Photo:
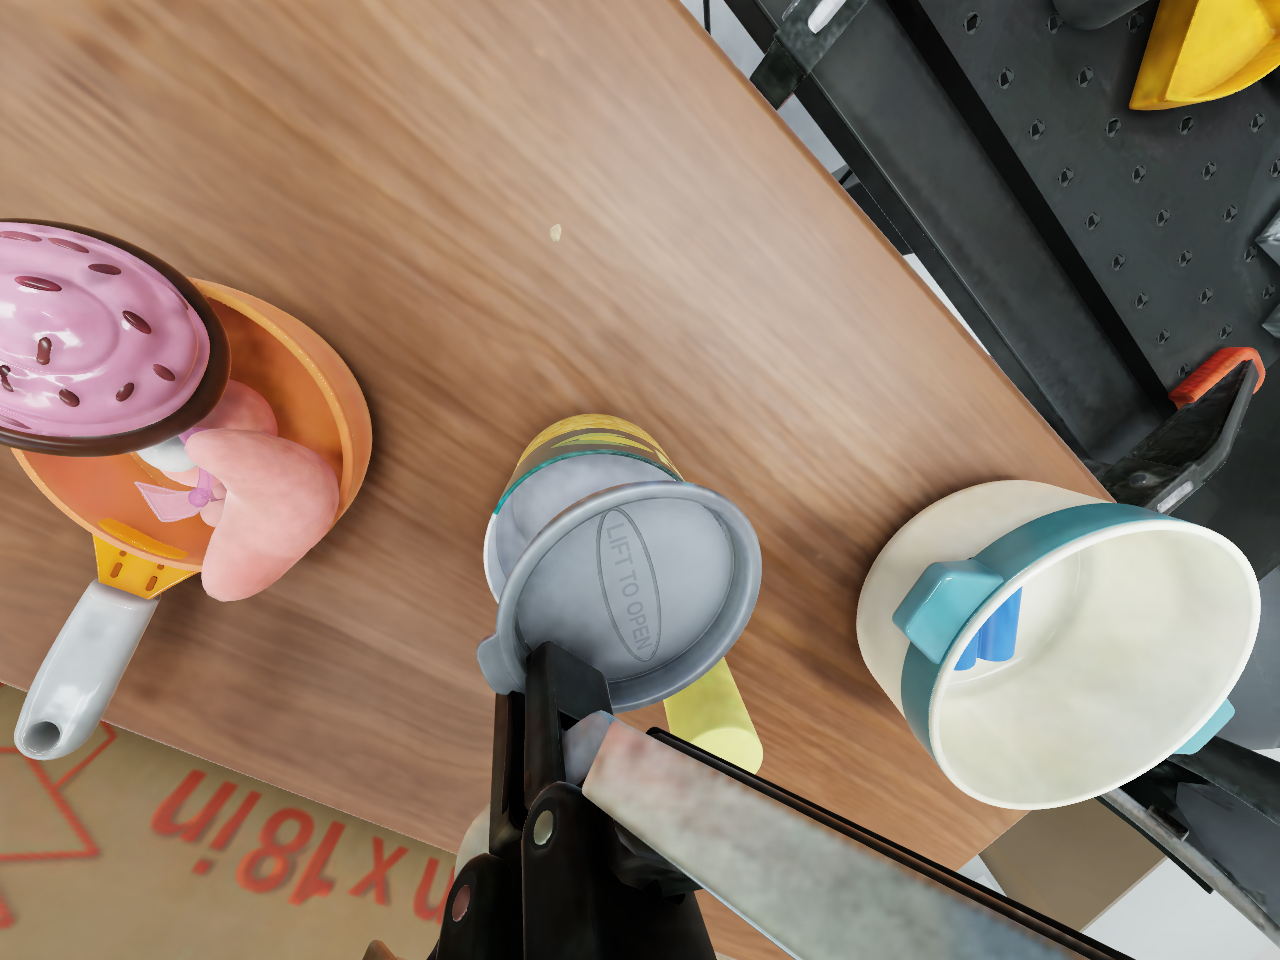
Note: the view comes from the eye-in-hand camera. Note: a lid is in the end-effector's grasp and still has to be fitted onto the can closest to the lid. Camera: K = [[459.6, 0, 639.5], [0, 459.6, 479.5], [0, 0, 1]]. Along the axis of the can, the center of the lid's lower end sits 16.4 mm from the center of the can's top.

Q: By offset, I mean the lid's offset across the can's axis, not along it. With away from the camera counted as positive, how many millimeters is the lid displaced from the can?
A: 1 mm
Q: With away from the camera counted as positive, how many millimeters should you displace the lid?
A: -1 mm
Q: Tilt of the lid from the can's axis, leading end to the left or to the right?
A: left
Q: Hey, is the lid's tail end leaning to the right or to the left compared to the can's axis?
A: right
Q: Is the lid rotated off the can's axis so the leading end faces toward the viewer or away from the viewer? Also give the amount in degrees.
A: toward, 6°
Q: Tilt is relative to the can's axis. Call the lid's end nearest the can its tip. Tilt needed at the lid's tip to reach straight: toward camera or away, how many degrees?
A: Away, 6°
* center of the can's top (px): (600, 558)
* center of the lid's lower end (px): (630, 588)
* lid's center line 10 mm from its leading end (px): (643, 613)
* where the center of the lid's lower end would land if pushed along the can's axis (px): (624, 558)
